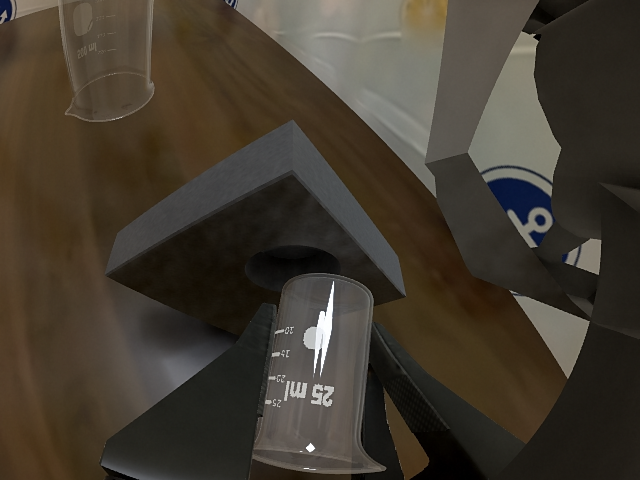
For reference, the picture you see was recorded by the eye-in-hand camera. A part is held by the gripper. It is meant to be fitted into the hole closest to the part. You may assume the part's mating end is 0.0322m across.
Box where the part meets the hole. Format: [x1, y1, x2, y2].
[170, 100, 550, 480]
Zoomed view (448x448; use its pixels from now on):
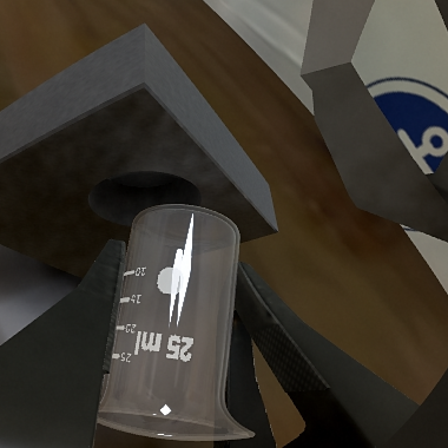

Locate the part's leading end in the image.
[187, 223]

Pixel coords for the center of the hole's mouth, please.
[144, 202]

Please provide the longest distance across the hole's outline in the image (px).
113 px

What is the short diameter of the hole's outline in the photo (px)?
55 px

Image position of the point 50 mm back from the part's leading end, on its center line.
[163, 392]

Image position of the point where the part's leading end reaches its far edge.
[186, 240]

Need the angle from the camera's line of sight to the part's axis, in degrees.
68 degrees

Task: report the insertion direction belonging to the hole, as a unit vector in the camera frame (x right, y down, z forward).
[-0.06, -0.82, 0.57]

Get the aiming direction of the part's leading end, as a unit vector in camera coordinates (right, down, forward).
[0.13, -0.85, 0.51]

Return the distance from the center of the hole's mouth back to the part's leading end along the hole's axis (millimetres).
5.2 mm

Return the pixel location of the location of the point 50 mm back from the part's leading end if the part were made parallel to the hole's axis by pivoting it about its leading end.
[199, 394]

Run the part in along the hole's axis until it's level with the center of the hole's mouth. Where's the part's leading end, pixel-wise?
[185, 208]

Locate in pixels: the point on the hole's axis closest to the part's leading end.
[145, 218]

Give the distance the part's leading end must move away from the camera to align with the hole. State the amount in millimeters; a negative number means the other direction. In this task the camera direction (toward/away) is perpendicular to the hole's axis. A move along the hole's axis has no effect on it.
-4.6

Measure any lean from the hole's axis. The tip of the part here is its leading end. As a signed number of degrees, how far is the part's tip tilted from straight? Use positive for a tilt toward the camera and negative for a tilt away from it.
+4°

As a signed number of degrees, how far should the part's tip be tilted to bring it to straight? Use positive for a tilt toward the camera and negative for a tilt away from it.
-4°

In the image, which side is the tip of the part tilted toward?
Right

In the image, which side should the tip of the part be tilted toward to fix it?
Left
